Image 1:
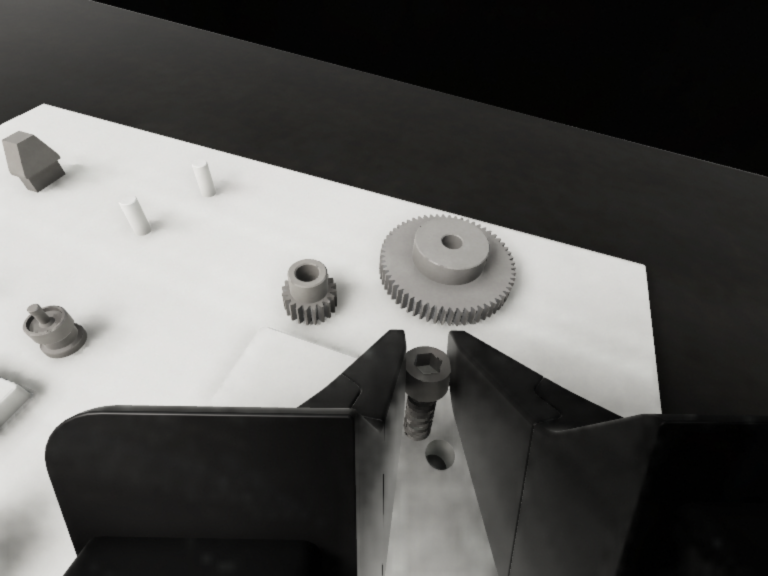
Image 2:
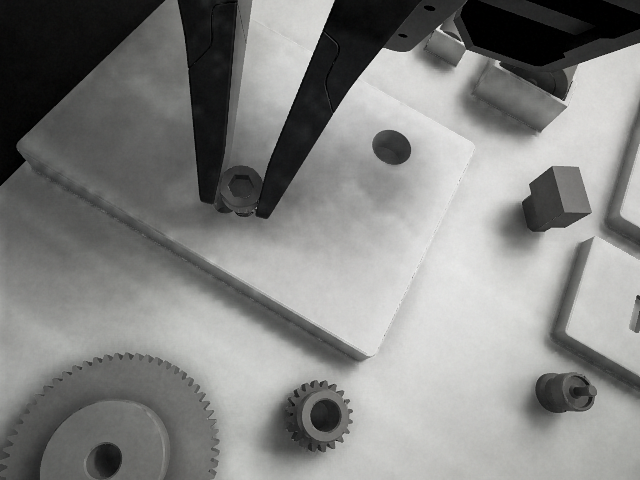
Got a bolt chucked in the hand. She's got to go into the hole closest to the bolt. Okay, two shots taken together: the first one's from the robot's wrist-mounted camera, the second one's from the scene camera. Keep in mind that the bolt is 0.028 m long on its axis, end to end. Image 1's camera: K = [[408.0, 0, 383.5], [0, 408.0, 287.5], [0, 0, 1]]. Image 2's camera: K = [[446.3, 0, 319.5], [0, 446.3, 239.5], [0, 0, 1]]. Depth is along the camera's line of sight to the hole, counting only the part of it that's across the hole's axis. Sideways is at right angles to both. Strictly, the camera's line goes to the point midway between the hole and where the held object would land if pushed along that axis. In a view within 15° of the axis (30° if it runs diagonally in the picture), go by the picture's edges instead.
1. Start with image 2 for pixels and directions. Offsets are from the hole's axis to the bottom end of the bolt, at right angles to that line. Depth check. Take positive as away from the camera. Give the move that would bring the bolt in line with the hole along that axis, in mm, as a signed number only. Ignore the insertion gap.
+6.2

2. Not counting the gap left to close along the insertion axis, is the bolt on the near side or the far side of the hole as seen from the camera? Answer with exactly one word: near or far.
near

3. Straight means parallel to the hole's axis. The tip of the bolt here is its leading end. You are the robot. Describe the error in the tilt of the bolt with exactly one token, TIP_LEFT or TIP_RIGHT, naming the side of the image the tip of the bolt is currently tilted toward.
TIP_RIGHT

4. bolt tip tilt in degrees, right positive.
3

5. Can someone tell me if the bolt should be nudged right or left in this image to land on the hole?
It should be nudged left.

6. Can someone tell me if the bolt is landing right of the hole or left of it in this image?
It's landing right of it.

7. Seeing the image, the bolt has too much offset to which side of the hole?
The right

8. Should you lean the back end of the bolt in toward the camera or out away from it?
away

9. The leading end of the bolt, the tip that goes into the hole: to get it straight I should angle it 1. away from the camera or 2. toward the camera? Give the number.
2
